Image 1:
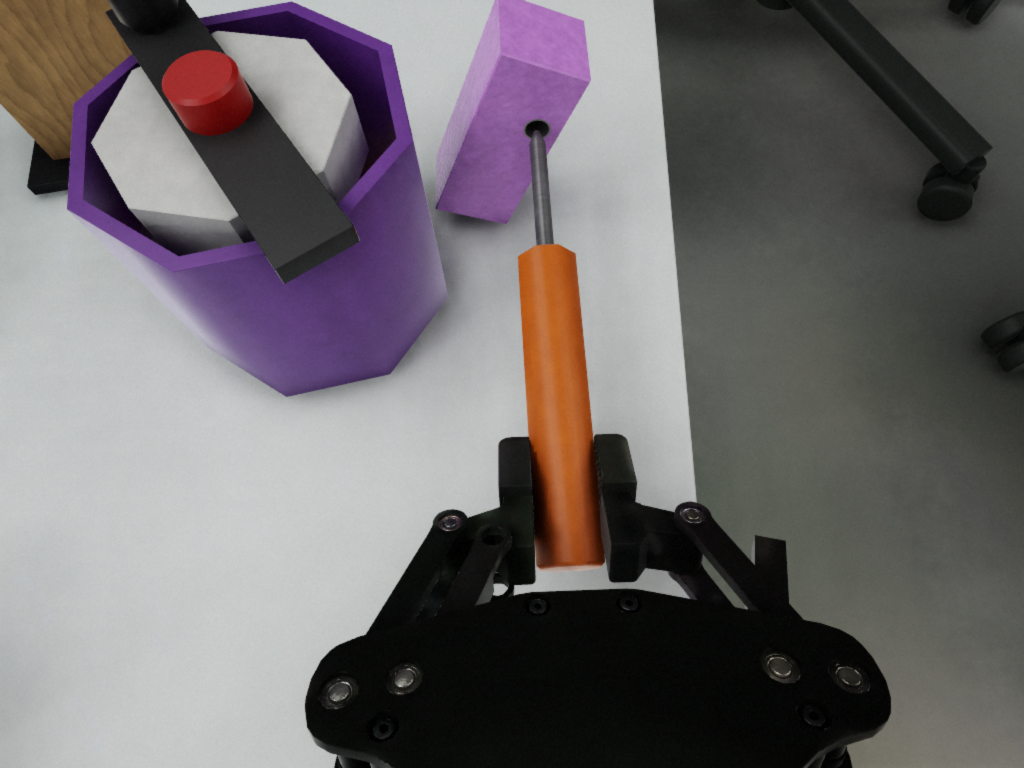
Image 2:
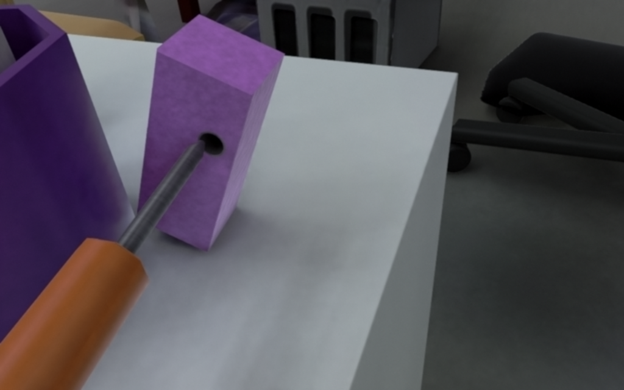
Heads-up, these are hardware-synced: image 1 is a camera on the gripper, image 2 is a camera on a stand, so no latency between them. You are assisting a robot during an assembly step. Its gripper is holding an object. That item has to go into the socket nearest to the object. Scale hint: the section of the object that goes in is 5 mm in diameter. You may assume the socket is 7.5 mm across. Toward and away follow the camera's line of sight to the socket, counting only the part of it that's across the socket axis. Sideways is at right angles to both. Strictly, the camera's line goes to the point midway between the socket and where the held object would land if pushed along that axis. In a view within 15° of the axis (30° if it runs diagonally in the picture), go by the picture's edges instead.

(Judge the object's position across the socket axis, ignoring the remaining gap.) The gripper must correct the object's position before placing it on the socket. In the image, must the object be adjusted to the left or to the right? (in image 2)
To the right
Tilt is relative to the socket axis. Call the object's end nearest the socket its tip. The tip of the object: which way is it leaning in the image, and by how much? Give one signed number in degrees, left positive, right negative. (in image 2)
3°
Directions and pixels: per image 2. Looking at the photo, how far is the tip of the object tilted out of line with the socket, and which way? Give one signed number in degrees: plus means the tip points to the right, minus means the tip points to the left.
-3°
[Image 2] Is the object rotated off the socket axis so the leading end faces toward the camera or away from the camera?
toward
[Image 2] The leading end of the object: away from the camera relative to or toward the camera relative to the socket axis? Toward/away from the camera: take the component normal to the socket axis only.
toward
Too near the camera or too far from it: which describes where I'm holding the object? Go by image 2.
Too near the camera.
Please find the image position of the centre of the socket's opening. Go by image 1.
[537, 129]
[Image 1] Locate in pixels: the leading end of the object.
[536, 131]
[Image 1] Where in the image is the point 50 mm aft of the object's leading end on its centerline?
[547, 273]
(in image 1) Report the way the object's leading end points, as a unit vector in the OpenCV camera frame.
[-0.05, -0.94, 0.35]
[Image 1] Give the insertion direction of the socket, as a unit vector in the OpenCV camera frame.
[-0.04, -0.92, 0.40]
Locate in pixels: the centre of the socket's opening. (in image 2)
[211, 144]
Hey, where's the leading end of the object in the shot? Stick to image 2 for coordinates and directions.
[202, 142]
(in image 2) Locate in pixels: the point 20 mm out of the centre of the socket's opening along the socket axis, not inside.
[178, 185]
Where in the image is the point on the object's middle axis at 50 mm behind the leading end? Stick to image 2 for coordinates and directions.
[103, 279]
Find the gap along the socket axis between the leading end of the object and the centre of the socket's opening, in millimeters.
3.7 mm
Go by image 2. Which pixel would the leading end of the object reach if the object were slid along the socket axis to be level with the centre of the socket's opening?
[208, 135]
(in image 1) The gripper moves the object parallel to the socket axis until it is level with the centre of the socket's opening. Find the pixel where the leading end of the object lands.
[535, 122]
